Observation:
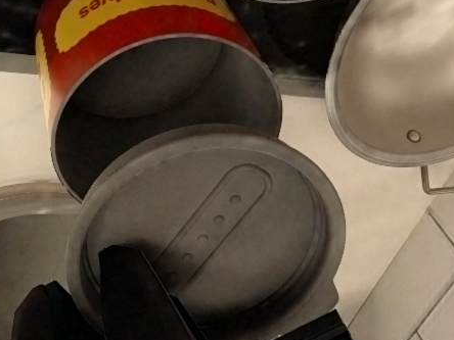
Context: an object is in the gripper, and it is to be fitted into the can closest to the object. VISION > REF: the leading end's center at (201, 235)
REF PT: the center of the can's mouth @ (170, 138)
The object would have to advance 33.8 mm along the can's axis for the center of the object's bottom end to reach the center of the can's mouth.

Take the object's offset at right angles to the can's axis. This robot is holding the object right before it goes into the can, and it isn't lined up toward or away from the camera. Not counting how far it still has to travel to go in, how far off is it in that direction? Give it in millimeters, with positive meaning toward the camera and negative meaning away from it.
-3.3 mm
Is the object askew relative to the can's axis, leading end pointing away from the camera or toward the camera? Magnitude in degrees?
Away, 11 deg
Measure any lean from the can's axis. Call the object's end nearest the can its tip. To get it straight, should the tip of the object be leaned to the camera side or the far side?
Lean it 11° to the camera side.
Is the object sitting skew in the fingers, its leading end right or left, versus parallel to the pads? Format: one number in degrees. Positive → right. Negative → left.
0
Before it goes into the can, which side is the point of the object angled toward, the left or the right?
It's angled toward the right.
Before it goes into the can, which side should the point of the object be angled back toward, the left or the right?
It should be angled back toward the left.
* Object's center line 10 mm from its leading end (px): (209, 260)
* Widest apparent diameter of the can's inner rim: 229 px
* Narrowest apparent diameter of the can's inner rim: 175 px
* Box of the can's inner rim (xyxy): [54, 36, 277, 220]
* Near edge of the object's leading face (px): (163, 130)
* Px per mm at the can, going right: 3.6
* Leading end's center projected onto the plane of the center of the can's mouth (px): (169, 148)
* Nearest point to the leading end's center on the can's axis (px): (203, 225)
